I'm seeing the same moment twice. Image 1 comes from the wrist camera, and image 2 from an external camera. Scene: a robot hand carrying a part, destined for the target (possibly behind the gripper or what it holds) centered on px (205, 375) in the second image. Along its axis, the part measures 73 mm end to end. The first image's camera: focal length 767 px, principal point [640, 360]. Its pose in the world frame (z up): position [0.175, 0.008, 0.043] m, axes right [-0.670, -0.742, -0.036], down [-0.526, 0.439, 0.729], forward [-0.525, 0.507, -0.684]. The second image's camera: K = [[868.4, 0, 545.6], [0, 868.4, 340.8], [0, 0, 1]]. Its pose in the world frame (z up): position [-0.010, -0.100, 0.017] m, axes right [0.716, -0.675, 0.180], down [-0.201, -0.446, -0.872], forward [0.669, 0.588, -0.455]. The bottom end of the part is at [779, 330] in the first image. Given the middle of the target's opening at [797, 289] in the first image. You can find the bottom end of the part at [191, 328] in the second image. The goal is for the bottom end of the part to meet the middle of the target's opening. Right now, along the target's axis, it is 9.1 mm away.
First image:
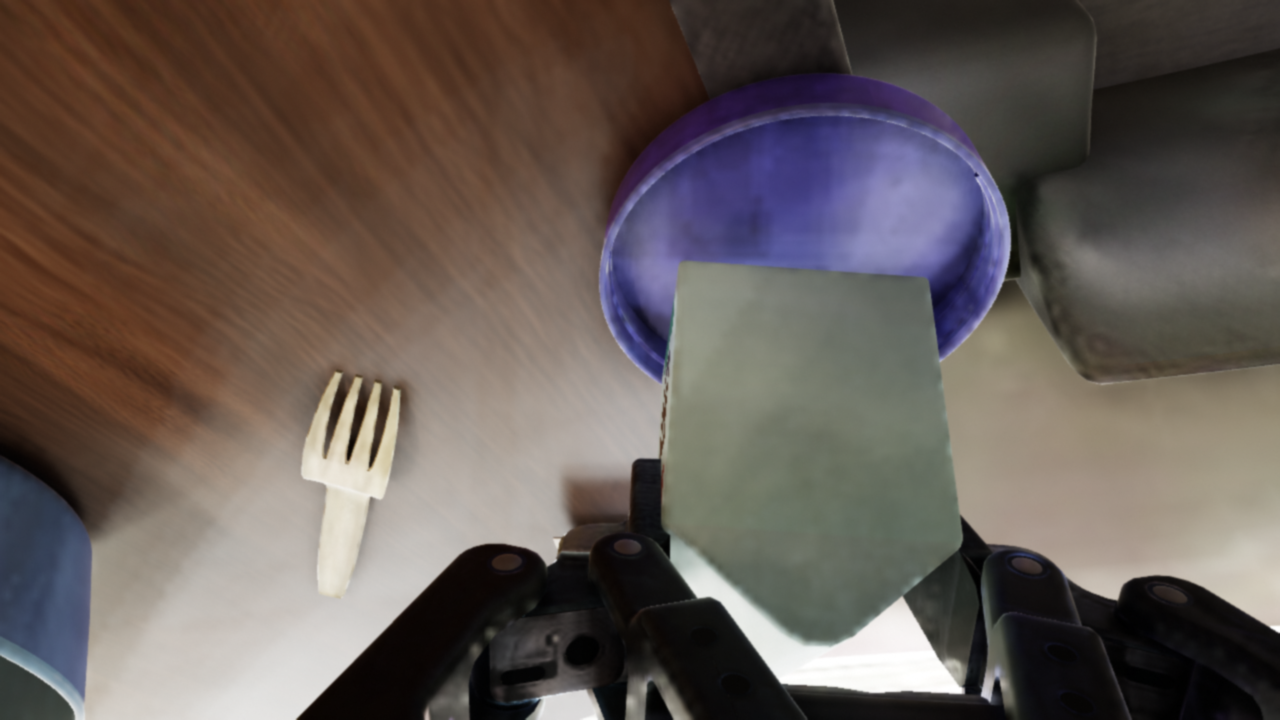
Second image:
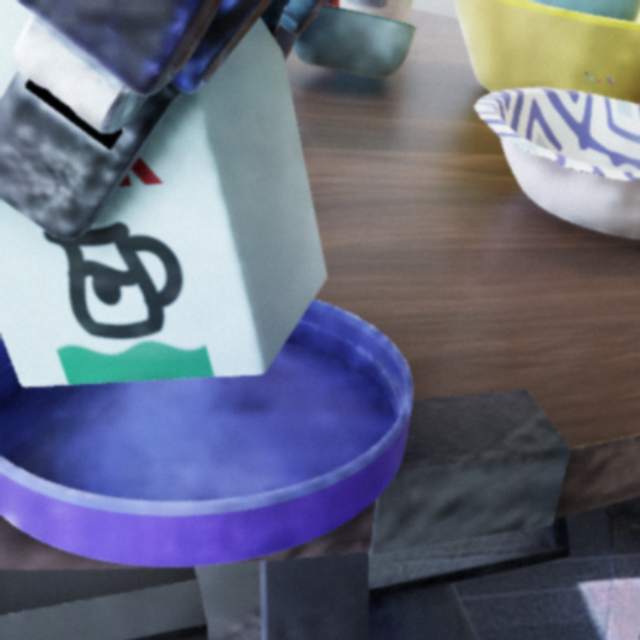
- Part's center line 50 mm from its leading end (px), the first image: [785, 545]
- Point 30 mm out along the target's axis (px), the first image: [812, 386]
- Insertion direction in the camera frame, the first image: [0.04, -0.73, 0.68]
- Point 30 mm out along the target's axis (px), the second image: [205, 253]
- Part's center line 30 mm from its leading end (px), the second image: [154, 199]
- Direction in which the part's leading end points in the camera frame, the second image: [0.08, 0.89, 0.44]
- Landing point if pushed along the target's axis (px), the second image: [191, 363]
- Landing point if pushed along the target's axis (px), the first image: [776, 303]
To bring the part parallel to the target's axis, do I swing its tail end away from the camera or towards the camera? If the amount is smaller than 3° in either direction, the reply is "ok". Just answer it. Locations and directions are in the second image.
Towards
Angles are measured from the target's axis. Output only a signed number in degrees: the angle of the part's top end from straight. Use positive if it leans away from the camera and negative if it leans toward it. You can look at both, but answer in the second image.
6.2
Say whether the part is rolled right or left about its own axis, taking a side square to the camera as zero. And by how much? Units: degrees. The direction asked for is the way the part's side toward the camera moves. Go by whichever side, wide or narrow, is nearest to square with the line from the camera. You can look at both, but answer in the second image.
Left, 27.4°
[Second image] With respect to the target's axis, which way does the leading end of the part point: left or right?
Right
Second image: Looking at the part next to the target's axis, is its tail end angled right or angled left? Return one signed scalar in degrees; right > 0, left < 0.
-13.4
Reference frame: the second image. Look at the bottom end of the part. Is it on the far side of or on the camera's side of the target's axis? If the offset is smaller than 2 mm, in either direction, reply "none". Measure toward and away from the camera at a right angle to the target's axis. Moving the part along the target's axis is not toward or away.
Far side
